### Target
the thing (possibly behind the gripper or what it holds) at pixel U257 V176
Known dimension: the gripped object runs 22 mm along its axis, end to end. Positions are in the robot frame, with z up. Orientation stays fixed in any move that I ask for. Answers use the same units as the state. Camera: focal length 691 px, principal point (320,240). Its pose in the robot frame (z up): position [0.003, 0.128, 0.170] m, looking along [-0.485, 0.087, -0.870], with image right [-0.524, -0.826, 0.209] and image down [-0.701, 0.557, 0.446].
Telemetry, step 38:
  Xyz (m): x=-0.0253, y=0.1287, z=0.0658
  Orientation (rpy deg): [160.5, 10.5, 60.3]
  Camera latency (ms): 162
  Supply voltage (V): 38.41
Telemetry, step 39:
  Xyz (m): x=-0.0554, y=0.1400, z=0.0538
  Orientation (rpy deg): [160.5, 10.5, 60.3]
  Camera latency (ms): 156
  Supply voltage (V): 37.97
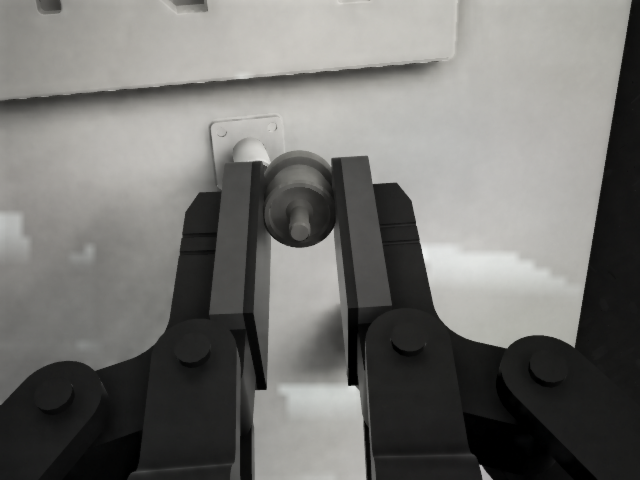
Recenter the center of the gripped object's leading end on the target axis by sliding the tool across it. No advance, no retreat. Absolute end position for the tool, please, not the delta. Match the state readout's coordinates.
x=-0.0569, y=0.1482, z=0.0538
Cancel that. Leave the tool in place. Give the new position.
x=-0.0554, y=0.1400, z=0.0538
